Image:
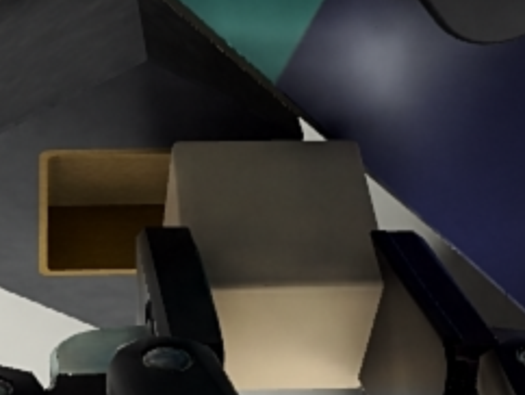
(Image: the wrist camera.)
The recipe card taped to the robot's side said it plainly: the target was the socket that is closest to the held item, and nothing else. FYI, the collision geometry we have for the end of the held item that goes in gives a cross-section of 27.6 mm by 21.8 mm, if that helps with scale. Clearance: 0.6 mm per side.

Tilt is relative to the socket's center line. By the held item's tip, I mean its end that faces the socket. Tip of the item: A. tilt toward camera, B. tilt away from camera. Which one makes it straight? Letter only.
B
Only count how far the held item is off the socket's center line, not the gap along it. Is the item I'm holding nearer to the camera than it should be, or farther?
It's nearer than it should be.
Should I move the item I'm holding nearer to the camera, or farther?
I should move it farther.
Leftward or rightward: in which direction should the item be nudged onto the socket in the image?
Leftward
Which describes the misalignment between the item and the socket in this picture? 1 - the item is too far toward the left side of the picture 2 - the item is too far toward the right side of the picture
2
